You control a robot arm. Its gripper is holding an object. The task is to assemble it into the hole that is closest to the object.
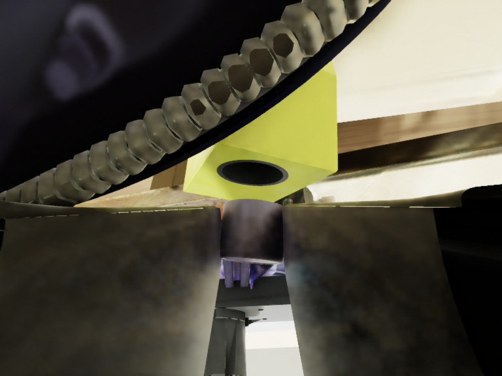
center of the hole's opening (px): [252, 174]
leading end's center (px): [254, 207]
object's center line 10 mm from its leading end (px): [251, 242]
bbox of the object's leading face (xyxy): [223, 198, 286, 215]
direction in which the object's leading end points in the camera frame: [0.09, -0.94, 0.32]
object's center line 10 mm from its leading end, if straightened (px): [252, 242]
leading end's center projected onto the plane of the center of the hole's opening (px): [257, 172]

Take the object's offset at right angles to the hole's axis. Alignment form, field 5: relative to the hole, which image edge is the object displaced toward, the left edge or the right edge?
Right edge

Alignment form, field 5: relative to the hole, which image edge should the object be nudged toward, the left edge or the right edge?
Left edge

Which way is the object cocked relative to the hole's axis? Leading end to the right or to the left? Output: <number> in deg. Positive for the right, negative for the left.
0.5

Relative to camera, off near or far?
Near

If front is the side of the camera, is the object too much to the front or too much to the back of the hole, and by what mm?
Too much to the front, 2 mm.
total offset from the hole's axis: 2 mm
